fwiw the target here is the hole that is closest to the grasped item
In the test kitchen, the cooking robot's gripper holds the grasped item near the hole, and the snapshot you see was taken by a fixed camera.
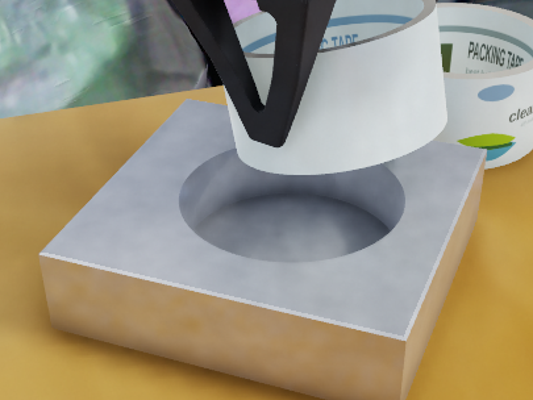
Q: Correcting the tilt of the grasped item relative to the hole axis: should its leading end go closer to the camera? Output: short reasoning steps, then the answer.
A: Leading end at [340, 131]
30 mm back along its center line: [329, 58]
If it were straight, that would be at [343, 61]
The difference has a component of 4.9 px farther from the camera
At about 1.12 px/mm, that's 4.9 / 1.12 = 4.4 mm
Its top leans asin(4.4 / 30) = 8° that way, so its leading end points closer to the camera
So: No
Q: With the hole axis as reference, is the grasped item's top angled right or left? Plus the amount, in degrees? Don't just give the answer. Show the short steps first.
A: Leading end at [340, 131]
30 mm back along its center line: [329, 58]
If it were straight, that would be at [343, 61]
The difference has a component of 13.8 px left
At about 2.59 px/mm, that's 13.8 / 2.59 = 5.3 mm
Its top leans asin(5.3 / 30) = 10° that way, so its leading end points right
So: 10 degrees left
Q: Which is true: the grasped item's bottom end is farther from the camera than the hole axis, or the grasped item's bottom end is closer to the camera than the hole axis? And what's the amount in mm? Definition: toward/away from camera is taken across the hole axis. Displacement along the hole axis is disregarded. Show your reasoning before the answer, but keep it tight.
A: Leading end at [340, 131], hole at [291, 195]
Gap along the axis ≈ 14.6 mm
Pushed straight in, it lands at [339, 162]
Its miss has a component of 34.2 px farther from the camera
Scale that way ≈ 1.3 px/mm
Offset = 34.2 / 1.3 = 26.3 mm
So: 26.3 mm farther
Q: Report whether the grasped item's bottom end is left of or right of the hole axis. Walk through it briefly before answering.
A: Leading end at [340, 131], hole at [291, 195]
Gap along the axis ≈ 14.6 mm
Pushed straight in, it lands at [339, 162]
Its miss has a component of 46.8 px right
Scale that way ≈ 2.48 px/mm
Offset = 46.8 / 2.48 = 18.9 mm
So: Right
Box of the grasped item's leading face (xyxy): [237, 93, 447, 174]
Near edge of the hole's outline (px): [287, 262]
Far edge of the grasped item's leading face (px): [341, 96]
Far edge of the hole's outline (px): [294, 139]
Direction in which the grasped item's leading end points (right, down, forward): [0.19, 0.86, 0.48]
